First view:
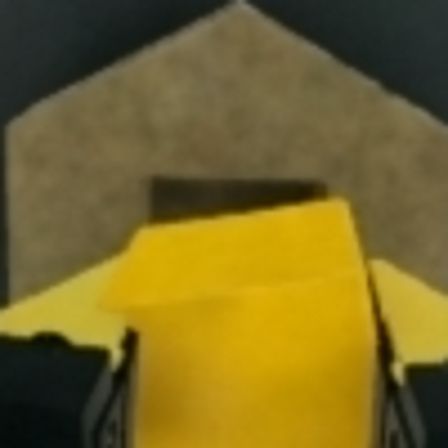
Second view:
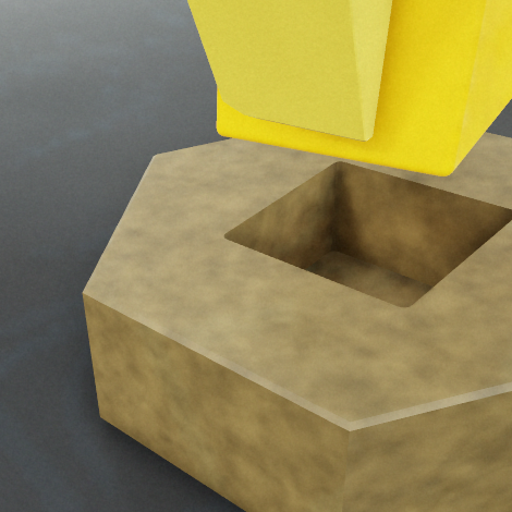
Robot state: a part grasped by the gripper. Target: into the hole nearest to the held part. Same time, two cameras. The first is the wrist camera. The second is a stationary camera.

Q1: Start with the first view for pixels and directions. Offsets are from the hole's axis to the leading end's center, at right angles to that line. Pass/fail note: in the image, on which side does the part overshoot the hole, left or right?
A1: Right

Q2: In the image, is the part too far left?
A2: No

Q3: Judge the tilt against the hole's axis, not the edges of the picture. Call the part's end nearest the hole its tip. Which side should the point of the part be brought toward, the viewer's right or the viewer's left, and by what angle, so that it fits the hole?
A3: The viewer's left, 4°

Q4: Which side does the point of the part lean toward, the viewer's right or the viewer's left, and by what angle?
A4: The viewer's right, 4°

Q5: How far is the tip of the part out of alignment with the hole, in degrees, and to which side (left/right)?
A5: 4 degrees, right

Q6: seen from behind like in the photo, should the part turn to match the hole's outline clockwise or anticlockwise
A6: clockwise
